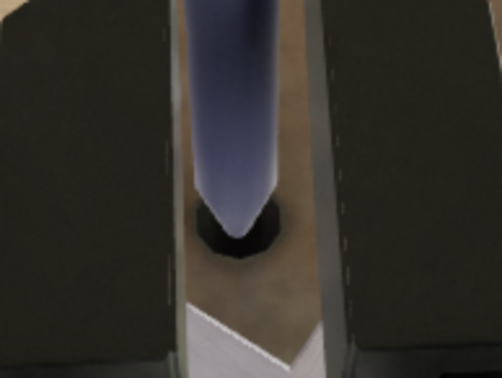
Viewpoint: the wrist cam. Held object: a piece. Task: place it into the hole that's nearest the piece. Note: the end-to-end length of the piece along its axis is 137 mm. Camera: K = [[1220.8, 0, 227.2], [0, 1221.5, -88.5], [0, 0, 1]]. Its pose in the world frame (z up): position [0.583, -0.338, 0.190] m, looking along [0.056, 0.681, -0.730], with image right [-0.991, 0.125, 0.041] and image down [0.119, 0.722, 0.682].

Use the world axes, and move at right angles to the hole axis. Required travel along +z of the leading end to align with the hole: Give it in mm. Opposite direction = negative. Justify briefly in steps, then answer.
Move right ≈ 0.2 mm, along [-0.99, 0.11, 0.03]
Move farther from the camera ≈ 5.5 mm, along [-0.03, 0.00, -1.00]
z: 0.2 × 0.03 + 5.5 × -1.0 = -5.5 mm
Final answer: -5.5
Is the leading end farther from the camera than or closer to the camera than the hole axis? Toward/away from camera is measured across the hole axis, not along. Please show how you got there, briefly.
Leading end at [237, 227], hole at [238, 220]
Gap along the axis ≈ 6.7 mm
Pushed straight in, it lands at [237, 253]
Its miss has a component of 33.6 px closer to the camera
Scale that way ≈ 6.13 px/mm
Offset = 33.6 / 6.13 = 5.5 mm
Final answer: Closer
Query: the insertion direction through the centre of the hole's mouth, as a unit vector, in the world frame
[0.11, 0.99, 0.00]
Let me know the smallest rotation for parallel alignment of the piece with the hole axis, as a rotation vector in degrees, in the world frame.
[0, 0, 0]
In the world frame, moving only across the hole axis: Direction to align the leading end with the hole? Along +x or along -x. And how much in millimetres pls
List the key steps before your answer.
Move right ≈ 0.2 mm, along [-0.99, 0.11, 0.03]
Move farther from the camera ≈ 5.5 mm, along [-0.03, 0.00, -1.00]
x: 0.2 × -0.99 + 5.5 × -0.03 = -0.4 mm
Final answer: 0.4 mm -x
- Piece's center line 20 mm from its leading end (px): [234, 139]
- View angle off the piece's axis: 33 degrees
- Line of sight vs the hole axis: 33 degrees
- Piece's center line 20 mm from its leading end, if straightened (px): [235, 139]
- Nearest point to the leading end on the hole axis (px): [238, 193]
